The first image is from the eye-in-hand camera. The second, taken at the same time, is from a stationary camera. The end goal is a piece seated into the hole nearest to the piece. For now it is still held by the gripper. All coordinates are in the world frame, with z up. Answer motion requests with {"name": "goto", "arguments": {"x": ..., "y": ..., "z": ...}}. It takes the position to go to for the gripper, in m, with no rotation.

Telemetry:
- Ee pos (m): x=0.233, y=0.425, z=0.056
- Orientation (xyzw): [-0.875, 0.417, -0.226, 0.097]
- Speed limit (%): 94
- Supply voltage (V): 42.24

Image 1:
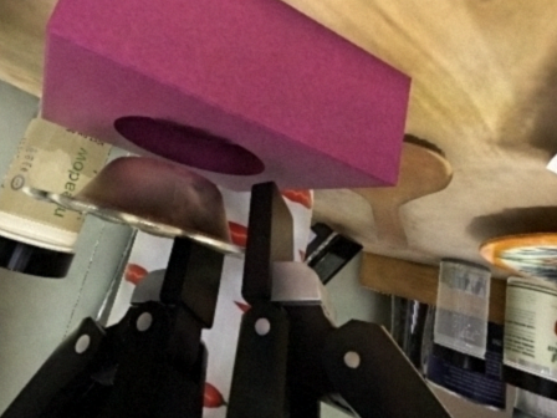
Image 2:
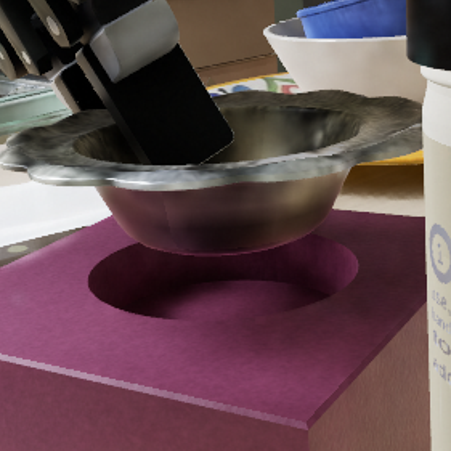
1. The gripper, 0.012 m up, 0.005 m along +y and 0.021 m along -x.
{"name": "goto", "arguments": {"x": 0.212, "y": 0.430, "z": 0.068}}
